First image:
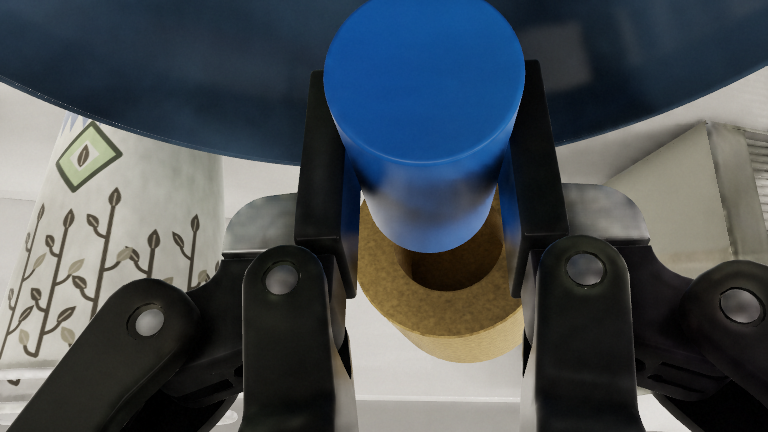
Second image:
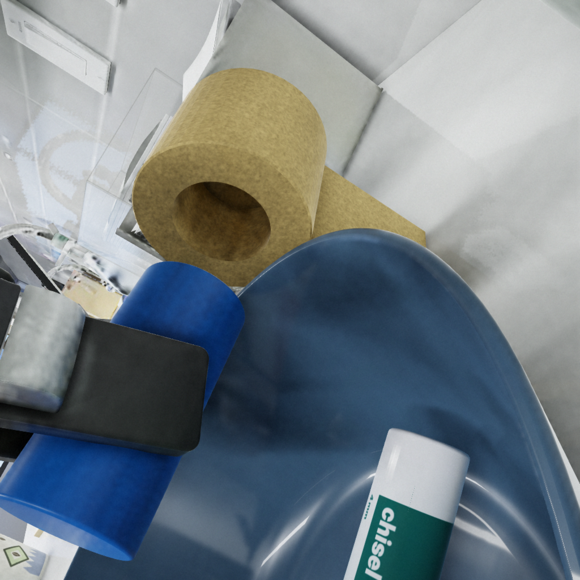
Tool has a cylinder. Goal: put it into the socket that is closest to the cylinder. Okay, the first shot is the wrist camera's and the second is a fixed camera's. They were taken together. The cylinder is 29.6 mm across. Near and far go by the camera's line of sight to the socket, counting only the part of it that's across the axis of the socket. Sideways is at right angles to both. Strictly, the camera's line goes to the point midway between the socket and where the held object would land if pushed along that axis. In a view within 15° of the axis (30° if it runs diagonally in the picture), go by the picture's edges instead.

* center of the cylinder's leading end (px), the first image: [429, 192]
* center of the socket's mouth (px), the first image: [447, 237]
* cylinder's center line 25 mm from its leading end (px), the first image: [427, 155]
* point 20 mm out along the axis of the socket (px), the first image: [437, 212]
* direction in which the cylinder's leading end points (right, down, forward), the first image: [0.09, 0.26, 0.96]
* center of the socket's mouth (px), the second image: [221, 224]
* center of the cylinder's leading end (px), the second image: [194, 299]
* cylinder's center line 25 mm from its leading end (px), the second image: [149, 377]
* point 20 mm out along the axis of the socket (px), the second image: [204, 268]
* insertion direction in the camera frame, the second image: [0.15, -0.72, 0.68]
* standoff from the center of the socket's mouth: 31.9 mm
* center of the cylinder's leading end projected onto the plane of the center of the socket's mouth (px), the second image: [222, 224]
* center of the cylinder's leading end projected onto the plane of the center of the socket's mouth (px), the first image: [446, 235]

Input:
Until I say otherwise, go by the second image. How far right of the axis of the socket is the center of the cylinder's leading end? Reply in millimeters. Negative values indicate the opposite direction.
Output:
+0.5

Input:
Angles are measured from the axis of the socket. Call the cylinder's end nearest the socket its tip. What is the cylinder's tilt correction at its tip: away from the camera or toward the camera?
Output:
The tip needs 6° away from the camera.

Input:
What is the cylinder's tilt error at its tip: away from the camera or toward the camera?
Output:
The tip is off by 6° toward the camera.

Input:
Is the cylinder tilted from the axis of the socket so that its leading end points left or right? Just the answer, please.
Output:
right

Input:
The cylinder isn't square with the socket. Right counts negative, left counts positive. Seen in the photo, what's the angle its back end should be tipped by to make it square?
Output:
-7°
